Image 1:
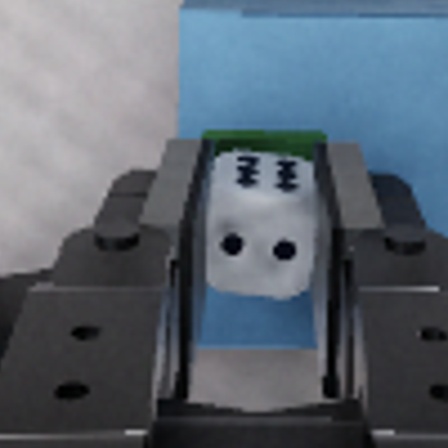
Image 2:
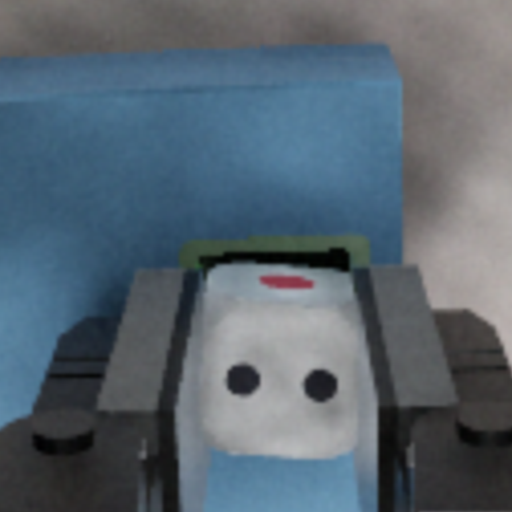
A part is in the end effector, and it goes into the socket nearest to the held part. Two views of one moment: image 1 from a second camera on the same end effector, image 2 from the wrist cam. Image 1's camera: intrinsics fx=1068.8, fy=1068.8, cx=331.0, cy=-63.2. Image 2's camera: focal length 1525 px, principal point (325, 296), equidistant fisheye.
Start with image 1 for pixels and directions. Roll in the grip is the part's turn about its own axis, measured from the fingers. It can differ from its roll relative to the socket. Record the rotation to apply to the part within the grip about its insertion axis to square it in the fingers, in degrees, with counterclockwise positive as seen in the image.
+6°
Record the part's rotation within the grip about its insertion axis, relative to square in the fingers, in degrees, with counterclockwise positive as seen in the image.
-6°
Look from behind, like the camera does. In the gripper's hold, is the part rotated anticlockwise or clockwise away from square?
It's rotated clockwise by 6 degrees.
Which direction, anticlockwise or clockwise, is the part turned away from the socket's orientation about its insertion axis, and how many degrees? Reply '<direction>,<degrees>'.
clockwise,7
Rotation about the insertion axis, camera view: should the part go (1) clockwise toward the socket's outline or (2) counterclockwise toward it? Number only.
2
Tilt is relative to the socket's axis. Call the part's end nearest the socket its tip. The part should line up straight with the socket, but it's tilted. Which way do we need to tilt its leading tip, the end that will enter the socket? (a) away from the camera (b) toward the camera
a
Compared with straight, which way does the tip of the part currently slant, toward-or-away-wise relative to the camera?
Toward the camera
